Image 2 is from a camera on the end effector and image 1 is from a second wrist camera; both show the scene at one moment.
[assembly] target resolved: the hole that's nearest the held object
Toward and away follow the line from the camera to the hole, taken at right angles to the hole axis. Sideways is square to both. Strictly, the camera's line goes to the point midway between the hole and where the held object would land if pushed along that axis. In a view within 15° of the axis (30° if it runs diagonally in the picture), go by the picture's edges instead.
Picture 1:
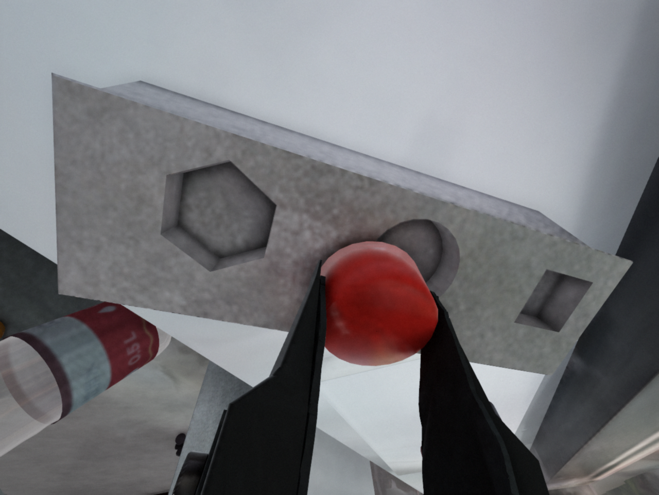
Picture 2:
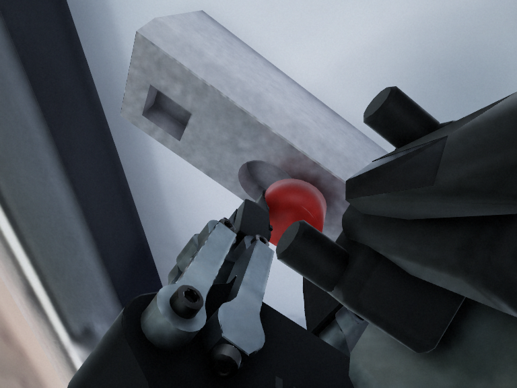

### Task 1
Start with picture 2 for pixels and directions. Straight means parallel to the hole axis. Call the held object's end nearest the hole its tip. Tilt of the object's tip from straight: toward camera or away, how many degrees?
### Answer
Away, 12°

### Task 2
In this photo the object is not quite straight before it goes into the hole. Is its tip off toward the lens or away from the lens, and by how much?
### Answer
Away from the lens, 12°

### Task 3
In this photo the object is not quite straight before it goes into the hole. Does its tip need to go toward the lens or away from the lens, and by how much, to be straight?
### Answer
Toward the lens, 12°

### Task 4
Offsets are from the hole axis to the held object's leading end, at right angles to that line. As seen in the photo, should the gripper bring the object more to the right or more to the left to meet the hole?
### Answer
It should bring it more to the left.

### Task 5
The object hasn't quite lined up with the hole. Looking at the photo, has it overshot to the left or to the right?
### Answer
It has overshot to the right.

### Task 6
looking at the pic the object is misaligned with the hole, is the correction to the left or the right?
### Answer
to the left

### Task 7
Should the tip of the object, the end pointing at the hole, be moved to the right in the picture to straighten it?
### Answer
Yes

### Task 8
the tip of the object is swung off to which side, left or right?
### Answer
left
